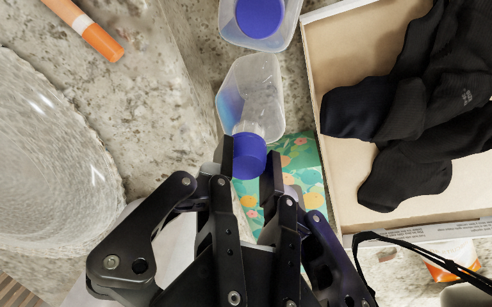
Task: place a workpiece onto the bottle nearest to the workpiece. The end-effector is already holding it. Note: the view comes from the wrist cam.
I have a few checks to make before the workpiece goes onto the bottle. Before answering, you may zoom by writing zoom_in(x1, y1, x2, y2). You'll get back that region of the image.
zoom_in(190, 90, 290, 190)
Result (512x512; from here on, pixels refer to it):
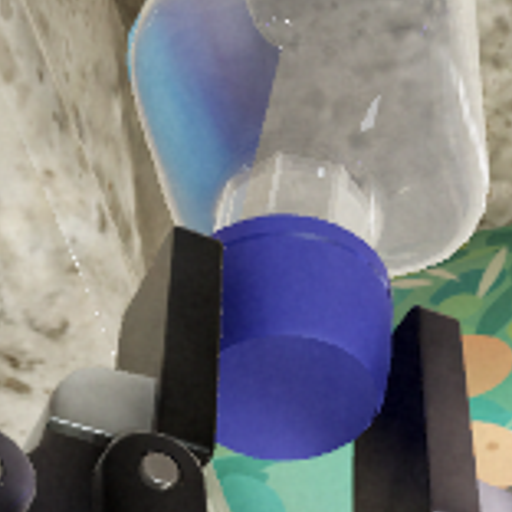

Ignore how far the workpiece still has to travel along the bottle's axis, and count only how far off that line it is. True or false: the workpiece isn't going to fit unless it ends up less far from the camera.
False

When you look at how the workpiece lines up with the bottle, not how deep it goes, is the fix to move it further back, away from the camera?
Yes

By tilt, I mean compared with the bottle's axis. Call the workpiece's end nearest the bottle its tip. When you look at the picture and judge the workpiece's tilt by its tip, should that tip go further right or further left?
The tip should go further right.

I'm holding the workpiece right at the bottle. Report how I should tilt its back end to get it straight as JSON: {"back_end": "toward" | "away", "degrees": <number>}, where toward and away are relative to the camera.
{"back_end": "toward", "degrees": 8}

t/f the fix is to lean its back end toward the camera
true
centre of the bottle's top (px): x=286, y=279
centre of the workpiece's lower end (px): x=283, y=293
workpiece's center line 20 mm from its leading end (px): x=283, y=393
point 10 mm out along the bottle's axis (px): x=280, y=316
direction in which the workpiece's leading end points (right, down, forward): [-0.01, -0.69, 0.72]
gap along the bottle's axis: 7 mm
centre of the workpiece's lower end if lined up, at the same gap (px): x=281, y=306
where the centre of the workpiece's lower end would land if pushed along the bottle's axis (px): x=287, y=267
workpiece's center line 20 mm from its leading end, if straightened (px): x=269, y=374
